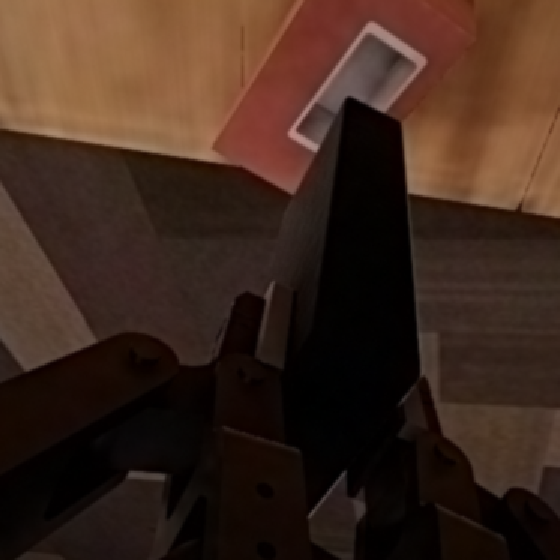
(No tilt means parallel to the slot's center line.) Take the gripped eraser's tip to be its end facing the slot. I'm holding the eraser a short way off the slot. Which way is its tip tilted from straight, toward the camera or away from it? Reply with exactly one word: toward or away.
away
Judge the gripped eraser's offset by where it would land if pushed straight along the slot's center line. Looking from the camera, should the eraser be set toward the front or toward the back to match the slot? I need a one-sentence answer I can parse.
It should be set toward the front.
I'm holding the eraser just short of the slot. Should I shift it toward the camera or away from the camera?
I should shift it toward the camera.
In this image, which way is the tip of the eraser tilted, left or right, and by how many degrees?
Left, 1.9 degrees
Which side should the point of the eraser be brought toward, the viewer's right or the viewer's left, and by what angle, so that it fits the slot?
The viewer's right, 1.9°
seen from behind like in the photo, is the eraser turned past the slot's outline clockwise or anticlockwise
anticlockwise
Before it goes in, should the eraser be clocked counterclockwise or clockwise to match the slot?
clockwise
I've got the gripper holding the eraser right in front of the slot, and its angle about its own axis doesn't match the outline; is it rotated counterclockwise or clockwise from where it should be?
It's rotated 7.0° counterclockwise from where it should be.
